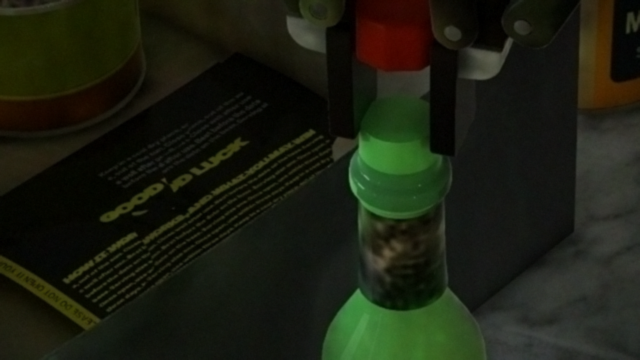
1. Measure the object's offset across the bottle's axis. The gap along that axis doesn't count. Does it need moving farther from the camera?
Yes.

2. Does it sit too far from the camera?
No.

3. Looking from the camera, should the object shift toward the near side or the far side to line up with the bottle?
Far side

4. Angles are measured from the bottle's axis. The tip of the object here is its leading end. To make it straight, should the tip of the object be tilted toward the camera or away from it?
The tip should be tilted 5° away from the camera.

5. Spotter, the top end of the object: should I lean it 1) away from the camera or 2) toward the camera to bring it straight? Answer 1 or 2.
2

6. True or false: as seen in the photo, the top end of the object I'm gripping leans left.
False

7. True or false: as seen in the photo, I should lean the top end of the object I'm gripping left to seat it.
True

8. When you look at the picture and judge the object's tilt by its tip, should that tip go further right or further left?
The tip should go further right.
